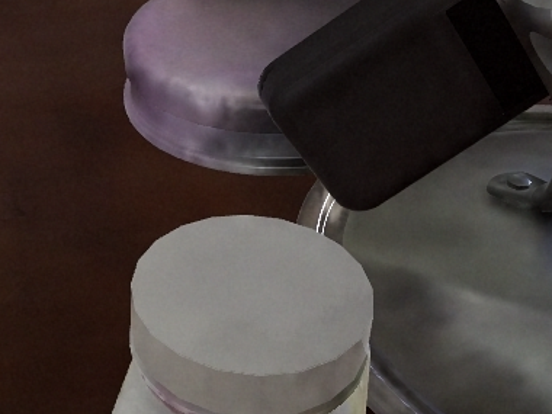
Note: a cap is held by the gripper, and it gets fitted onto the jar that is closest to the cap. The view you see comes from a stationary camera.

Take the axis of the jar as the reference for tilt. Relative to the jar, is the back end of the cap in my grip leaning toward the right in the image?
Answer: No
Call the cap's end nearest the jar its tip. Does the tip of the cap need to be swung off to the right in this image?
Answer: No.
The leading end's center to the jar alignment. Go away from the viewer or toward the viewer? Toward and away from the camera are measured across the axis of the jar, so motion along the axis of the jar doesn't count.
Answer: Toward
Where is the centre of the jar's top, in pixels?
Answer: [251, 286]
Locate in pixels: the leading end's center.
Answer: [280, 90]
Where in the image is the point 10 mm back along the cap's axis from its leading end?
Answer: [279, 25]
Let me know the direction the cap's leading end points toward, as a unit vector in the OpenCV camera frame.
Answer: [0.07, 0.86, 0.51]
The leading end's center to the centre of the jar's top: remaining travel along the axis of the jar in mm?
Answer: 35 mm
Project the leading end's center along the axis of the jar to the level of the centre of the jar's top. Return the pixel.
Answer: [263, 283]
